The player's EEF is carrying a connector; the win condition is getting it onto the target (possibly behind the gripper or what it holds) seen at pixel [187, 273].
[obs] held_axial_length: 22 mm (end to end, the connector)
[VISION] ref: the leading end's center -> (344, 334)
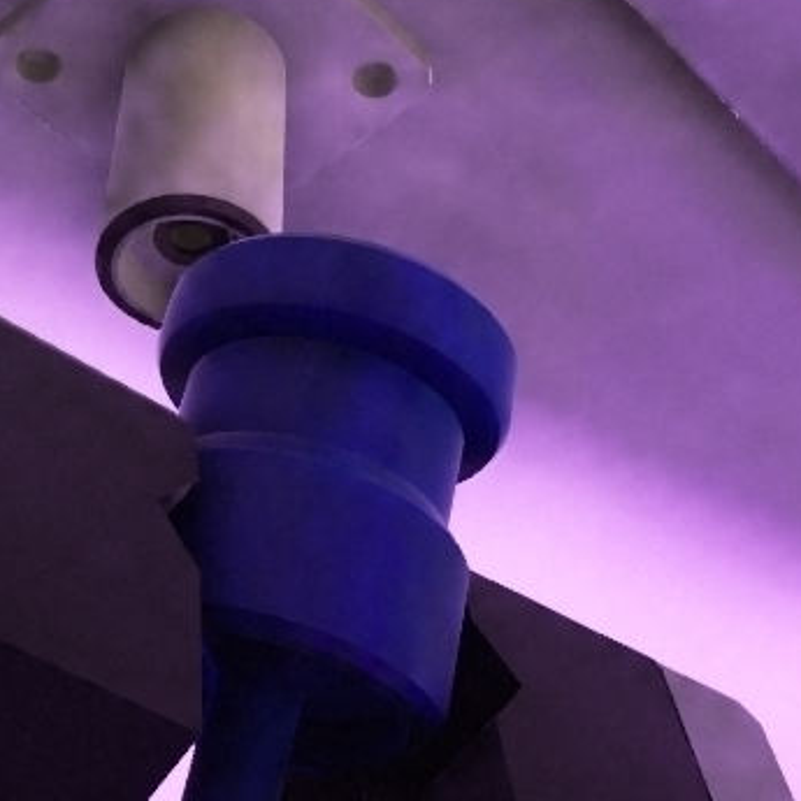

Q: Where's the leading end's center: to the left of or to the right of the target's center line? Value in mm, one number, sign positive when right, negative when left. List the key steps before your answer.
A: Leading end at (344, 334), target at (187, 273)
Gap along the axis ≈ 7.8 mm
Pushed straight on, it lands at (341, 203)
Its miss has a component of 150.9 px right
Scale that way ≈ 22.78 px/mm
Offset = 150.9 / 22.78 = 6.6 mm
So: 6.6

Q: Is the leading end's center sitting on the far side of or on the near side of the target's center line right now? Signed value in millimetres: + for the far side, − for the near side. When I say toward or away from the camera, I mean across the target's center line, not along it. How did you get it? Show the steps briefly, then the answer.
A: Leading end at (344, 334), target at (187, 273)
Gap along the axis ≈ 7.8 mm
Pushed straight on, it lands at (341, 203)
Its miss has a component of 75.5 px to the near side
Scale that way ≈ 16.92 px/mm
Offset = 75.5 / 16.92 = 4.5 mm
So: -4.5

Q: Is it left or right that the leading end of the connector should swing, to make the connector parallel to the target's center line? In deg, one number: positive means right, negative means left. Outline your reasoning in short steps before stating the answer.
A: Leading end at (344, 334)
10 mm back along its center line: (286, 569)
If it were straight, that would be at (348, 545)
The difference has a component of 58.7 px left
At about 28.71 px/mm, that's 58.7 / 28.71 = 2.0 mm
Its back end leans asin(2.0 / 10) = 12° that way, so its leading end points right
So: -12

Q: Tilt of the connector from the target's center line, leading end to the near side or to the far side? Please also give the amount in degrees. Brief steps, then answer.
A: If it were straight, the connector would be seen about 46° from end-on
It's seen about 58° from end-on
Its back end leans 58 - 46 = 12° to the far side, so its leading end points to the near side
So: near side, 12 degrees

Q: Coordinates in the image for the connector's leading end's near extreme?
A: (347, 229)

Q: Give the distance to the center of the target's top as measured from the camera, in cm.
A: 7.4 cm

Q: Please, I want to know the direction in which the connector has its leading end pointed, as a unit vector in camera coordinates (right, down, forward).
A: [0.23, -0.72, 0.65]

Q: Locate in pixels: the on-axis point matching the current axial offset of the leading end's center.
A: (175, 405)
